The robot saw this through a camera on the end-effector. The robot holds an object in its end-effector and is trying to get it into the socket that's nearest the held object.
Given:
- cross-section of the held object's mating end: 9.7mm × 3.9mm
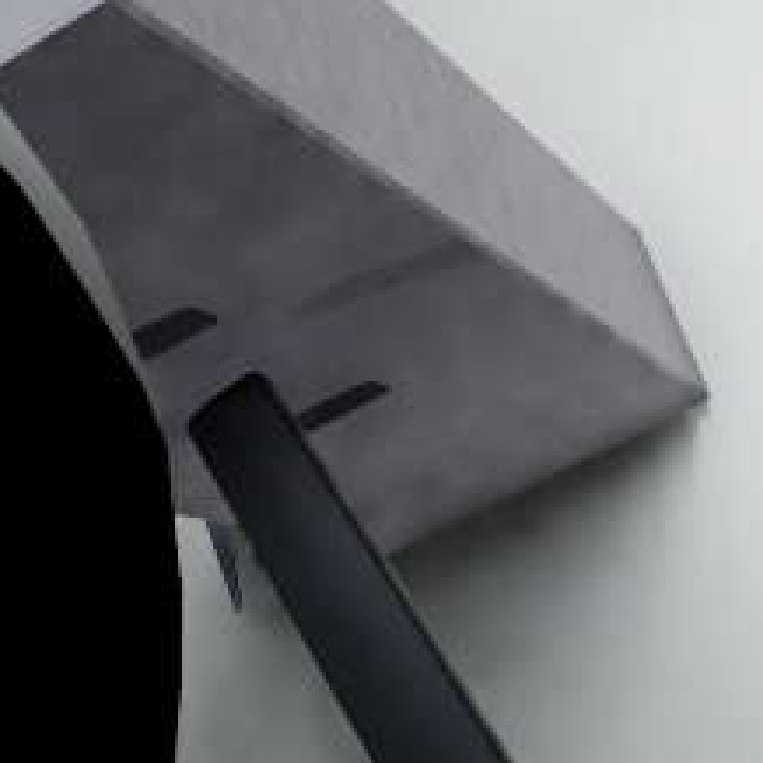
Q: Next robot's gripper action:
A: Tilt the object's tail end 8 degrees left, pivoting on its leading end. Move the object 5.5 mm left and 3.7 mm towards the camera. Then slide it straight in.
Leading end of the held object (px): (221, 393)
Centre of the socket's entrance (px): (137, 348)
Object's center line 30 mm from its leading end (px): (391, 679)
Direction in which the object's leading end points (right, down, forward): [-0.49, -0.85, 0.17]
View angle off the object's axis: 72 degrees
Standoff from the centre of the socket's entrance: 5.5 mm
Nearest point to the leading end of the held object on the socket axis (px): (159, 404)
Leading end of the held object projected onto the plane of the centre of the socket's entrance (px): (199, 338)
